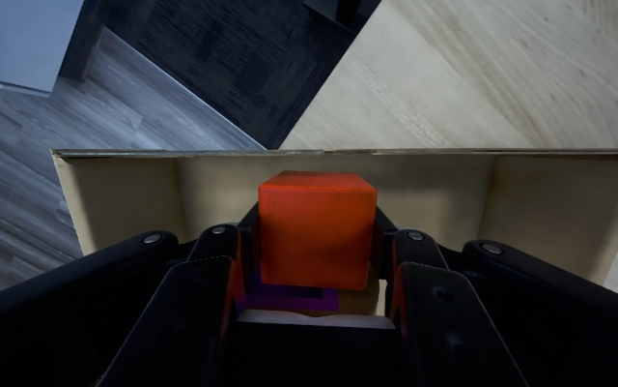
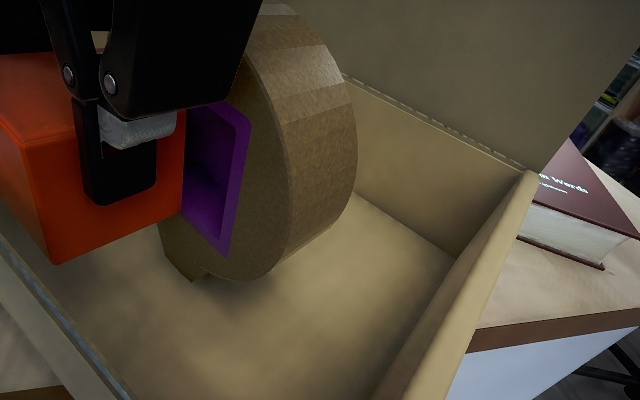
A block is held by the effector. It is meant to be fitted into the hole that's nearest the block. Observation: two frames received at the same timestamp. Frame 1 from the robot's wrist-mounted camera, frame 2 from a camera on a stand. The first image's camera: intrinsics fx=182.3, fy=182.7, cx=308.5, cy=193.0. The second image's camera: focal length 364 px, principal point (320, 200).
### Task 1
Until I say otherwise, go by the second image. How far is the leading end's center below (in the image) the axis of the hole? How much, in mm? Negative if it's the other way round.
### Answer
-11.9
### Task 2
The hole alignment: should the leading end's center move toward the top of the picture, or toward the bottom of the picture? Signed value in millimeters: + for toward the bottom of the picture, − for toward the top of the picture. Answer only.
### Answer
+11.9
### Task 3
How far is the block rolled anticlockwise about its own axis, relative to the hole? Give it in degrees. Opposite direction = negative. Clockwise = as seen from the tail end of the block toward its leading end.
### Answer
-1
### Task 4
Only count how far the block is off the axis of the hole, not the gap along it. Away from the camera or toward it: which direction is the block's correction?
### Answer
Toward the camera.
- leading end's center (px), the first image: (314, 257)
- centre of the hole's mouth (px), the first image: (279, 259)
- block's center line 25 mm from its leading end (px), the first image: (316, 220)
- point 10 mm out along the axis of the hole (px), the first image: (279, 245)
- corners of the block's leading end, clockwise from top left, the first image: (282, 235), (349, 239), (366, 292), (260, 284)
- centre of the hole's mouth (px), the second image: (182, 154)
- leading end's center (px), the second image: (147, 133)
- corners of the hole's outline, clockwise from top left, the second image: (140, 57), (236, 128), (219, 242), (144, 172)
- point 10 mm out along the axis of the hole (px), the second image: (159, 161)
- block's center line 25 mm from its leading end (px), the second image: (85, 149)
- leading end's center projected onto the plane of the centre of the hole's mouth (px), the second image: (150, 132)
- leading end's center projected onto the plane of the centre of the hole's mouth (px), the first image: (314, 259)
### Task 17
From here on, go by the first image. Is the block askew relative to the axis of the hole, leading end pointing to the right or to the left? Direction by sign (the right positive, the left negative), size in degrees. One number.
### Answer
0
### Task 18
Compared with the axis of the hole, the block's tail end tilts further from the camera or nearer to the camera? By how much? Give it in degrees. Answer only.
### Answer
1° further
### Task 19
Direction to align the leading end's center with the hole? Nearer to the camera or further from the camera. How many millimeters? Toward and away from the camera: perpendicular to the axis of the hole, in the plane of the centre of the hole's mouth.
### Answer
0.2 mm nearer
